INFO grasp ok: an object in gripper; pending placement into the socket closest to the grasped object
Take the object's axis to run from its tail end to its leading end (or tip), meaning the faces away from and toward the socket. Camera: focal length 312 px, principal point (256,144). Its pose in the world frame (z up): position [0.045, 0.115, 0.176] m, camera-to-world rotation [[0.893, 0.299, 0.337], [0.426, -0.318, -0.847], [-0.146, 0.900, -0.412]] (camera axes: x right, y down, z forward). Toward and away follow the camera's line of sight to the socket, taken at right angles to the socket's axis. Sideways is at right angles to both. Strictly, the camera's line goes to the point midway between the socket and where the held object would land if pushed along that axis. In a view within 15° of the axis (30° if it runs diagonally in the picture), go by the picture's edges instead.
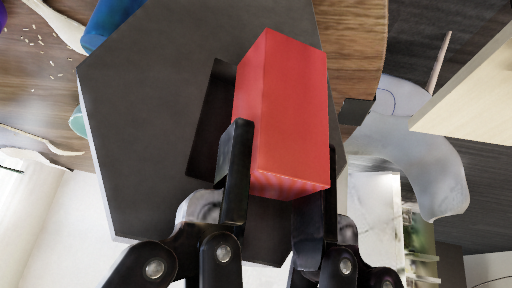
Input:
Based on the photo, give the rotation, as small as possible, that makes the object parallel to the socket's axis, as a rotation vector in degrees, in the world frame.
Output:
[1, 0, 1]
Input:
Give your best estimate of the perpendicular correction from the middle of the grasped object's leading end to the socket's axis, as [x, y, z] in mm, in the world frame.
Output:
[-10.7, 0.0, -4.3]
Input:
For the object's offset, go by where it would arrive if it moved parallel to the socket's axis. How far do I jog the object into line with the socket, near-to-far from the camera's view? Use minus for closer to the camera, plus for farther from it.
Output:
-2 mm
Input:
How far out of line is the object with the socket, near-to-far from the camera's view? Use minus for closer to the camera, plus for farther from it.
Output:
+2 mm
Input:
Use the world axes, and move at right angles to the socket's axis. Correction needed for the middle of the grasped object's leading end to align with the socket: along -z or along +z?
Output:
-z
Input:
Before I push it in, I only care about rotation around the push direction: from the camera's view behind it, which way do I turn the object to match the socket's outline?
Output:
Clockwise
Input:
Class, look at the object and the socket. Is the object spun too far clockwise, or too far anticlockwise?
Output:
anticlockwise
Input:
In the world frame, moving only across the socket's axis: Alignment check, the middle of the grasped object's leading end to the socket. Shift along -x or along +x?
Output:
-x
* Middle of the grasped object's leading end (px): (261,130)
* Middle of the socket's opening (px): (233,122)
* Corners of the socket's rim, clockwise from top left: (214,57), (271,80), (253,194), (184,175)
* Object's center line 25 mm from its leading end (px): (291,106)
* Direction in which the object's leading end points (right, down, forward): [-0.45, 0.33, 0.83]
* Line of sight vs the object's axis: 36°
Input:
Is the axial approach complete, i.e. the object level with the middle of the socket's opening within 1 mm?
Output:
No
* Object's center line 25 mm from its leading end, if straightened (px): (290,107)
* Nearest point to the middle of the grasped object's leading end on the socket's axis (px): (240,114)
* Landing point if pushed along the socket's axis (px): (252,137)
